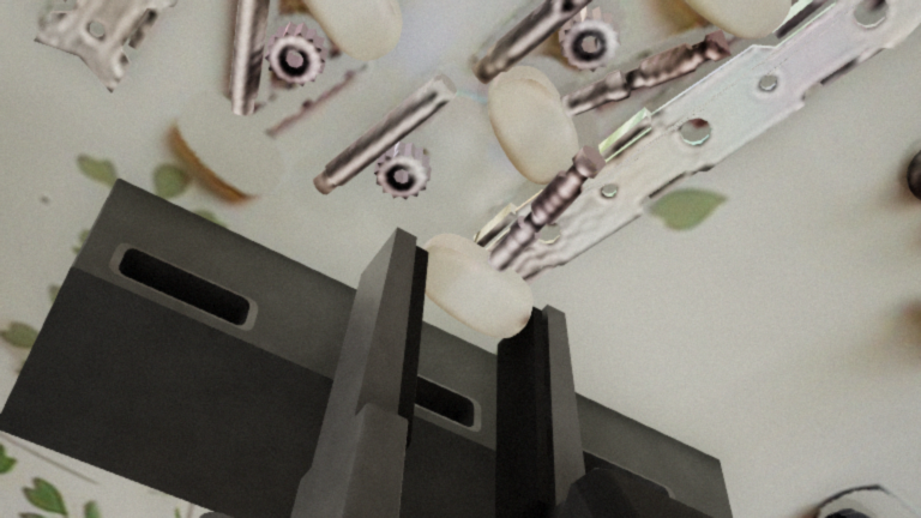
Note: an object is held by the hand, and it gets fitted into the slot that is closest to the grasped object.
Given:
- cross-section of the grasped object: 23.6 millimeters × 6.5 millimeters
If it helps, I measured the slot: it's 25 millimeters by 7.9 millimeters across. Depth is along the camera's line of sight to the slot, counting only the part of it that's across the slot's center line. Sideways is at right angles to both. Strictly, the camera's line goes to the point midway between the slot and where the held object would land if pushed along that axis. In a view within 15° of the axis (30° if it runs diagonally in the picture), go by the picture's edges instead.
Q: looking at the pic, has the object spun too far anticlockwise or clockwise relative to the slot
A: clockwise
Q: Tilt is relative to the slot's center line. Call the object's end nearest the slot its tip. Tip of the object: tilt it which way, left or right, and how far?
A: 3° to the right
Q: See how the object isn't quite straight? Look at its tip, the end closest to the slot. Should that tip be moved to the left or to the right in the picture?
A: Right
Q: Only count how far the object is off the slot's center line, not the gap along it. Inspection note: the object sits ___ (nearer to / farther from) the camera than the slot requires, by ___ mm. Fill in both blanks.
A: Nearer to, 2.7 mm
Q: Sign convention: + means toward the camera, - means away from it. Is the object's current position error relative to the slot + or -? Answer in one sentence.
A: The error is +.
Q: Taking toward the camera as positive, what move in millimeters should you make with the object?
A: -2.7 mm
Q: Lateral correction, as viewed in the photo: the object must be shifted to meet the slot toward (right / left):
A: Right
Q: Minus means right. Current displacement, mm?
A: 5.2 mm
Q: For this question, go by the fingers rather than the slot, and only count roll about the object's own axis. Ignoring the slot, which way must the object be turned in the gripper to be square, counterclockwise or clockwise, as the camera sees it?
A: It must be turned counterclockwise in the gripper.
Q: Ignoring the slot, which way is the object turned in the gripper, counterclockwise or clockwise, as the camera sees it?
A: It's turned clockwise in the gripper.
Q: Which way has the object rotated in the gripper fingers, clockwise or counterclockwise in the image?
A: Clockwise
